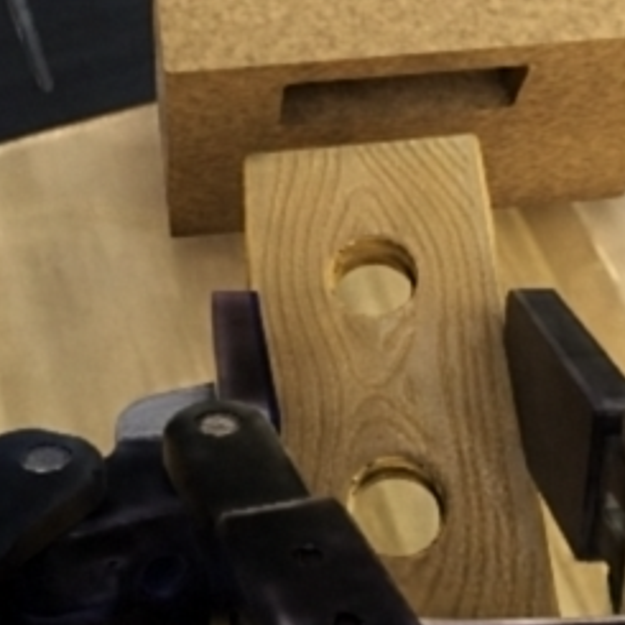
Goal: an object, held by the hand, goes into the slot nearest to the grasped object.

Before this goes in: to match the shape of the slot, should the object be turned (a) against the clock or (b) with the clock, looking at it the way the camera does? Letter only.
b
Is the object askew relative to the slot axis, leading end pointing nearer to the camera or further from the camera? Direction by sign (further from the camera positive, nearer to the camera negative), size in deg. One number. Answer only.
6
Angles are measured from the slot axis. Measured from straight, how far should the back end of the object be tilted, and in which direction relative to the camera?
6°, away from the camera
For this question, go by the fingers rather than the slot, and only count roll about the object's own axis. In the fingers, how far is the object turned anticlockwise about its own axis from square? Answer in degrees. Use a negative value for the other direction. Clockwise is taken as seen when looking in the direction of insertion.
9
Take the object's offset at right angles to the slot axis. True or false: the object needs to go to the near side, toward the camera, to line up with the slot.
False
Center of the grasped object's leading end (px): (359, 154)
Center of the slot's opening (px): (402, 96)
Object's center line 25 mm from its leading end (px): (372, 282)
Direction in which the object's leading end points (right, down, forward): [-0.02, -0.83, 0.56]
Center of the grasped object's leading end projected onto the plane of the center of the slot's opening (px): (345, 84)
